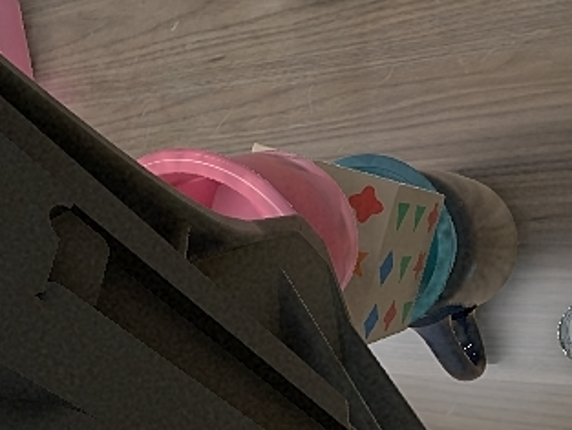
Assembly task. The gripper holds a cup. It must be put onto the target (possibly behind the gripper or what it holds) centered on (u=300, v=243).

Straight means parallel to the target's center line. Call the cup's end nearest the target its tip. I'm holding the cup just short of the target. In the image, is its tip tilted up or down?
Up

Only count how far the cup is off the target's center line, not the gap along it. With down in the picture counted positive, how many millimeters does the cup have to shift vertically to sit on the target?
3.5 mm

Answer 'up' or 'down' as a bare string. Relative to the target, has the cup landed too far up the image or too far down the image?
up

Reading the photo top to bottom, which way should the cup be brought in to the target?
Toward the bottom
